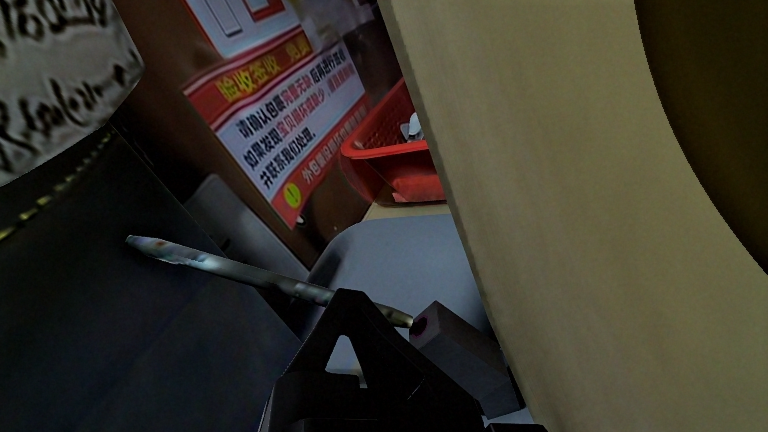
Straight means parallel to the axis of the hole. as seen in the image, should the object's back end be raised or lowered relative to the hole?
it should be raised.

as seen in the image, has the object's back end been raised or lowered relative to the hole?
it's been lowered.

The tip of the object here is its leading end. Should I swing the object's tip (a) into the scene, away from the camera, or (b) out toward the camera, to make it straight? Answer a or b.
a

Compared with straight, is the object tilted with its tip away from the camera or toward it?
It's tilted with its tip toward the camera.

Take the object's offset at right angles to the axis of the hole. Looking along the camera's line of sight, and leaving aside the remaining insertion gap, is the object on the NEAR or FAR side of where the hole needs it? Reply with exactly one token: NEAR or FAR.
FAR

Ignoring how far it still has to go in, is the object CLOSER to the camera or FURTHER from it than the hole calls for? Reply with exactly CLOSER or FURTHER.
FURTHER
